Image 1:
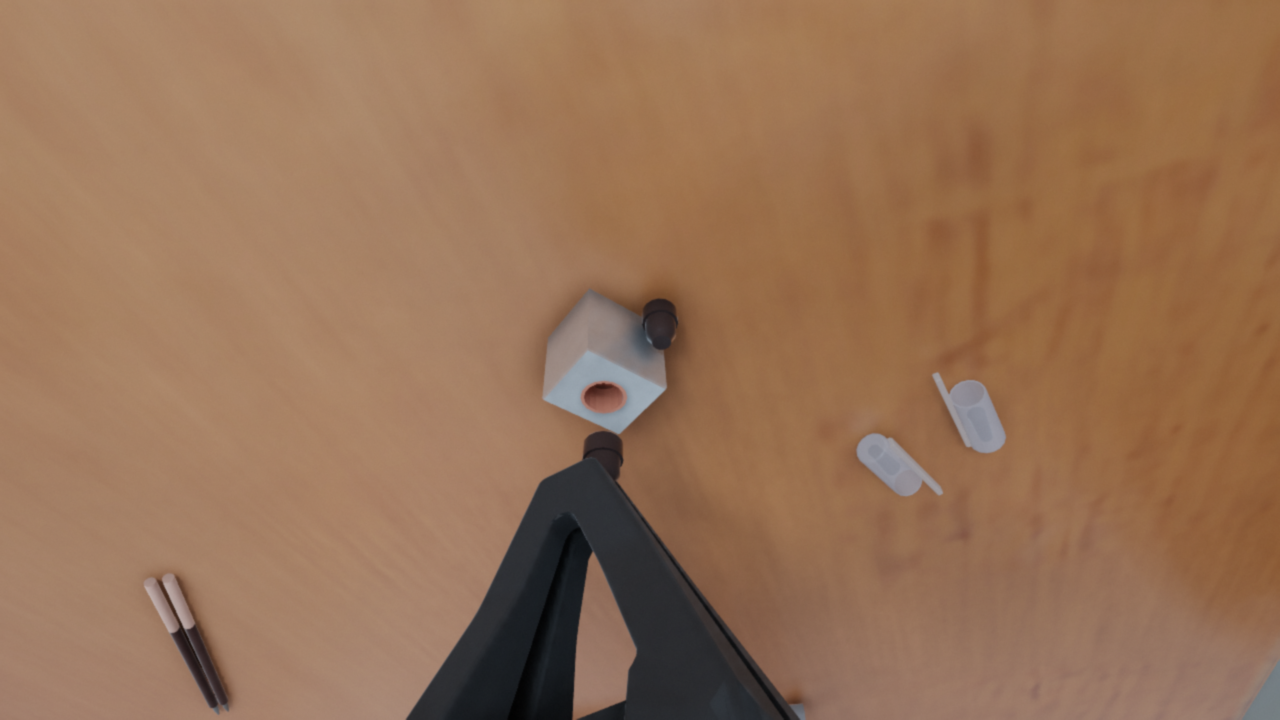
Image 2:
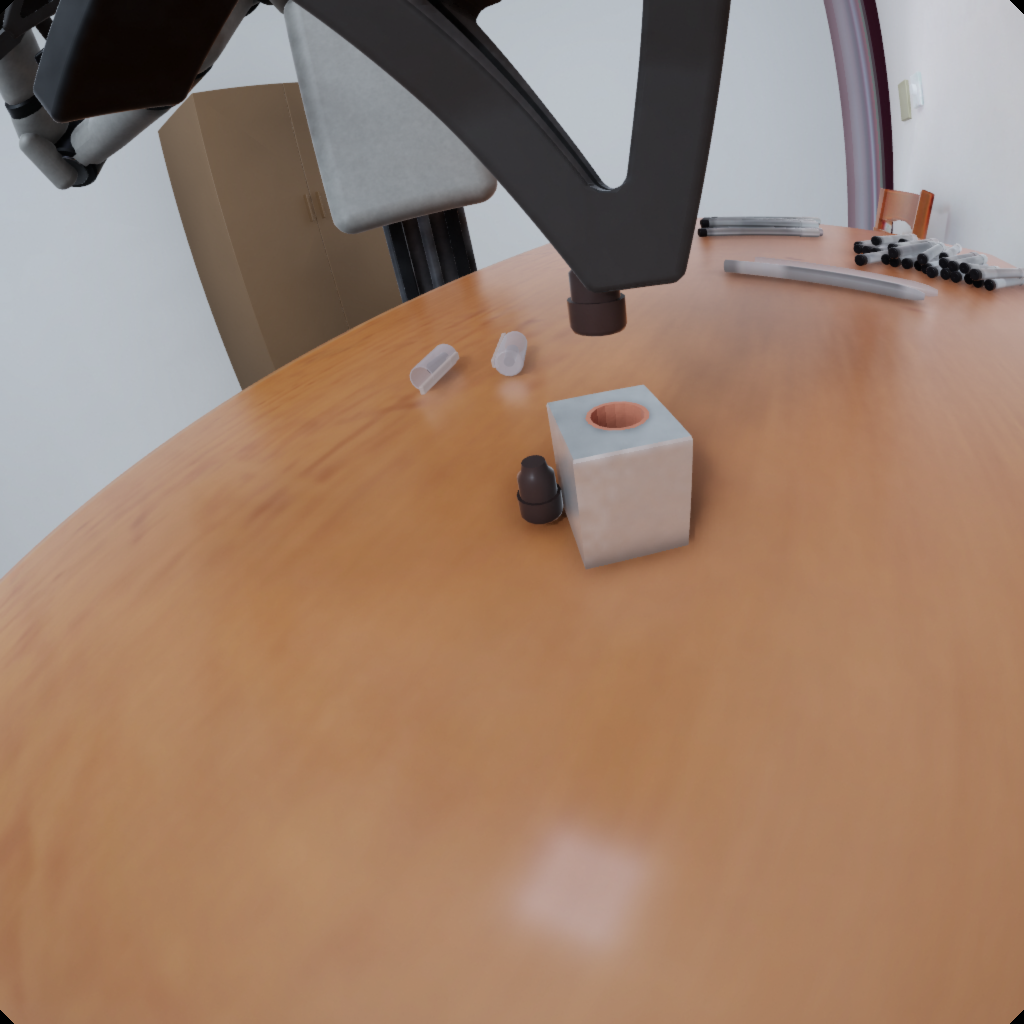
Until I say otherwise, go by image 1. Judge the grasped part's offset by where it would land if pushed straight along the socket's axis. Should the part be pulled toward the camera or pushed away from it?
pushed
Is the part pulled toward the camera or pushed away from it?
pulled
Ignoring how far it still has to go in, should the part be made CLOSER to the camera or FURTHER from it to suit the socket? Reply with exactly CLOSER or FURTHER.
FURTHER
